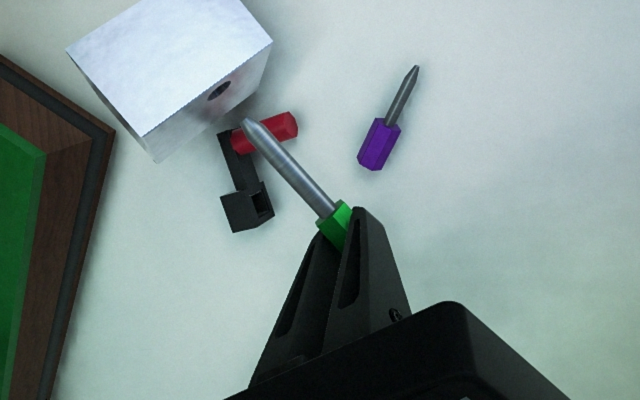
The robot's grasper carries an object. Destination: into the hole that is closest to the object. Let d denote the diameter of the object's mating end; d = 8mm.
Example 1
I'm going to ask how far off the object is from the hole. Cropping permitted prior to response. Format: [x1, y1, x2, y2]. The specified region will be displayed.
[180, 40, 340, 200]
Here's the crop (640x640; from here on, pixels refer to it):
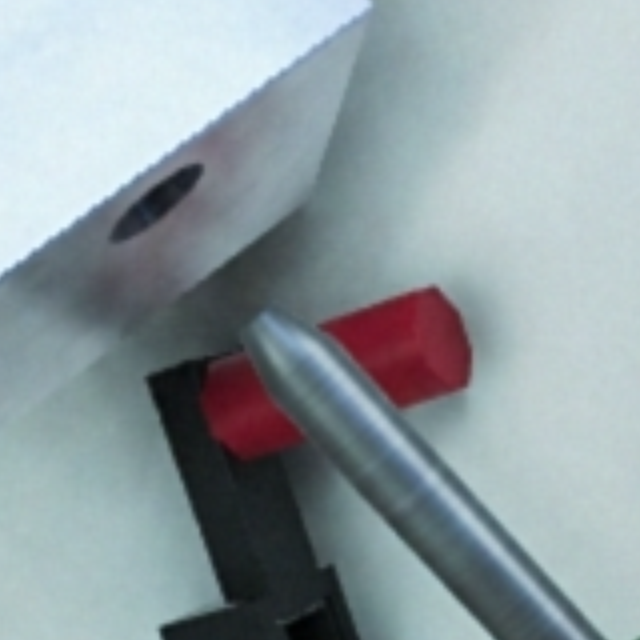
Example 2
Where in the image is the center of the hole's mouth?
(156, 203)
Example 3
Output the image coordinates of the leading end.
(255, 316)
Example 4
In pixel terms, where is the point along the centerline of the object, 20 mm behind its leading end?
(404, 479)
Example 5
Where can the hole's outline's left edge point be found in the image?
(110, 242)
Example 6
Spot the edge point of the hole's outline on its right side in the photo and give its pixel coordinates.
(203, 165)
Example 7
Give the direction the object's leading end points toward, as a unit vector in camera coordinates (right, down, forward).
[-0.66, -0.73, -0.18]
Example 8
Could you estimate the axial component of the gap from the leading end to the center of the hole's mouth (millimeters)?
13
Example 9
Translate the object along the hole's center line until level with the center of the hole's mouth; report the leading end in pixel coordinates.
(157, 200)
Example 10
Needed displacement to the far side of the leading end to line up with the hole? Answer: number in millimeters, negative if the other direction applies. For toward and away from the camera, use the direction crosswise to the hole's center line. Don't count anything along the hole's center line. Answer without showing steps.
1
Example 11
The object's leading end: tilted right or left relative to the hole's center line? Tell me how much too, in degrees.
2.5° left
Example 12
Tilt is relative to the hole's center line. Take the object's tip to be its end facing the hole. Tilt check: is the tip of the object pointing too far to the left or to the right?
left
